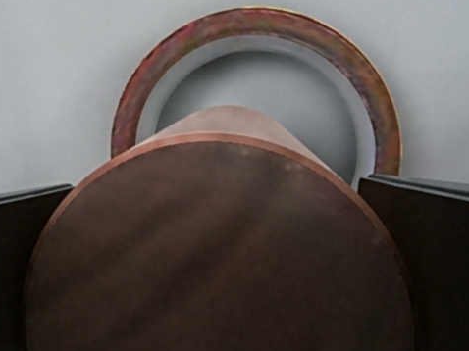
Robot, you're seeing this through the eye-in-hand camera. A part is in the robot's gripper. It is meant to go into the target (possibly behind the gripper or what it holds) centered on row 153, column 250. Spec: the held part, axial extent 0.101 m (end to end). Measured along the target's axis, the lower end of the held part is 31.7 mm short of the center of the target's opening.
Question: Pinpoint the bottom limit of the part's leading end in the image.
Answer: (228, 261)
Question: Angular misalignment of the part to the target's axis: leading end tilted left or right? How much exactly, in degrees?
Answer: Left, 1 degree
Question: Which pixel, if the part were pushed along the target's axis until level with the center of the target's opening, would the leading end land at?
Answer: (232, 175)
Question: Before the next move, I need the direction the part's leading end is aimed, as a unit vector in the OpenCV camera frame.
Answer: [0.14, -0.05, 0.99]
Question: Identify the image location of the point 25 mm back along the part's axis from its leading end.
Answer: (225, 200)
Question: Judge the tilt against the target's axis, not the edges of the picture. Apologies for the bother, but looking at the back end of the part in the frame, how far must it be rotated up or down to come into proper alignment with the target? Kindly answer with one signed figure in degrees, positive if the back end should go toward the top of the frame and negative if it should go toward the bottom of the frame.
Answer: +4°
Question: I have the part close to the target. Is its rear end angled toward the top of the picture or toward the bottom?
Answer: Bottom
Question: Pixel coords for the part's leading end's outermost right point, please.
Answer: (308, 184)
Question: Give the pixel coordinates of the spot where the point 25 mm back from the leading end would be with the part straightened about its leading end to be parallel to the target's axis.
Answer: (223, 193)
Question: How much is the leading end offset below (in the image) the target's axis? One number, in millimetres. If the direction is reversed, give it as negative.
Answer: +7.0
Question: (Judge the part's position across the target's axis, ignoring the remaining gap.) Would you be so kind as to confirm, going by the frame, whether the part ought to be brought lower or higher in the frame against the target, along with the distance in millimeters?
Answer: Higher, 7.0 mm
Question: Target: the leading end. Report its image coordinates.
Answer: (228, 183)
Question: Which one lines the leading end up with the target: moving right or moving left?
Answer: Right
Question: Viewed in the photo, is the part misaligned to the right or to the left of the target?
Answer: Left
